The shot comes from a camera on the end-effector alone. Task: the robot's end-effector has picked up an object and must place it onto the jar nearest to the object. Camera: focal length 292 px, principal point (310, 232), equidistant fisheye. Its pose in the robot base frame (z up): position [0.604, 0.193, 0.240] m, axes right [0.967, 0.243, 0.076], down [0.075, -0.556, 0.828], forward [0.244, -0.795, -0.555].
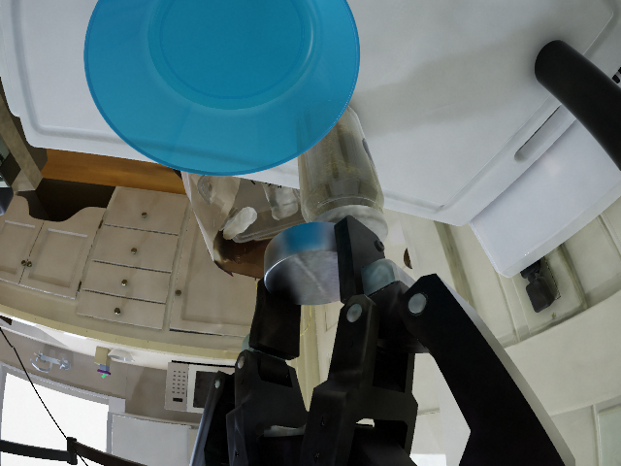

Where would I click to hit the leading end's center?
(314, 255)
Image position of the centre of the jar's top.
(348, 239)
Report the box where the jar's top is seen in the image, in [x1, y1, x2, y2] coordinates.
[308, 214, 388, 259]
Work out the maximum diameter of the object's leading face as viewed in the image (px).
100 px
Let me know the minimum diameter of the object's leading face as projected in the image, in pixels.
60 px
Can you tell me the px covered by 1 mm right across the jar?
2.1
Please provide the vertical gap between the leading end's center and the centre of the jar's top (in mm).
8 mm
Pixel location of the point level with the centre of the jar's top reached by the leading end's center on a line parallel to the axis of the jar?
(313, 240)
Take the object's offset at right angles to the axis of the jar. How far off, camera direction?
4 mm too close to the camera.
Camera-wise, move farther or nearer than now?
Farther
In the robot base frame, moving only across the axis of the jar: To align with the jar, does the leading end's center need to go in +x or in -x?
+x
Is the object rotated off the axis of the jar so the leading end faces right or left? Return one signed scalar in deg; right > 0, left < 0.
-1
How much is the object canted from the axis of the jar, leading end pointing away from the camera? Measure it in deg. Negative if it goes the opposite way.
7
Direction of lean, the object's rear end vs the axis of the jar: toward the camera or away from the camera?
Toward
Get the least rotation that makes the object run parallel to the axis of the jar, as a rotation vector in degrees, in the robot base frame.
[7, 2, 0]
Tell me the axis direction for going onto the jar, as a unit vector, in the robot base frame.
[0.00, 0.00, -1.00]
